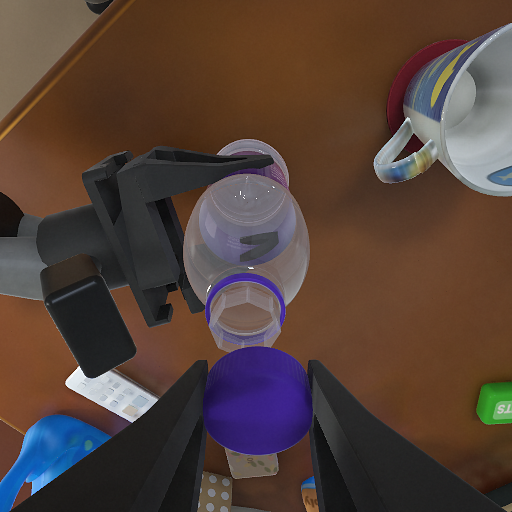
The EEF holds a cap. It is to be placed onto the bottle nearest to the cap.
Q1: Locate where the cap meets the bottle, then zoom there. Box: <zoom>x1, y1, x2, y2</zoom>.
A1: <zoom>170, 270, 350, 450</zoom>
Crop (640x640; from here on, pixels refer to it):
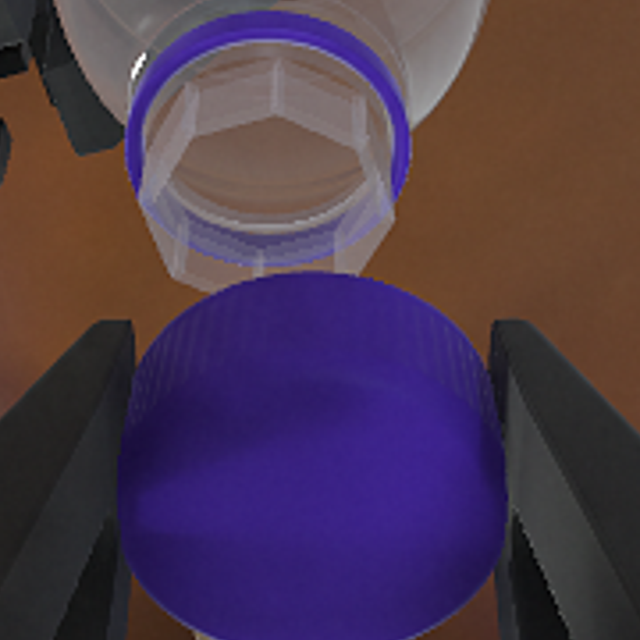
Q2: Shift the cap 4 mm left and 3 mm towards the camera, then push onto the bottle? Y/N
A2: Yes. It's already straight, so go ahead.
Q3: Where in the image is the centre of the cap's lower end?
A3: (311, 416)
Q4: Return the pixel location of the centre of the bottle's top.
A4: (267, 212)
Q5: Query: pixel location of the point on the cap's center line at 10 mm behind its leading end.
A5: (311, 515)
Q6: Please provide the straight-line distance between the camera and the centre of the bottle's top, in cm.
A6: 13.3 cm
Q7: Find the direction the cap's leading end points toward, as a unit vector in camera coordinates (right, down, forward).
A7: [0.00, -0.42, 0.91]
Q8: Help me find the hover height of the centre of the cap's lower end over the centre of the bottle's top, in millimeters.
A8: 24 mm
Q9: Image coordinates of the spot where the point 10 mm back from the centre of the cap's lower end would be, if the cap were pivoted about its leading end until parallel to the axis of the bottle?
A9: (313, 516)
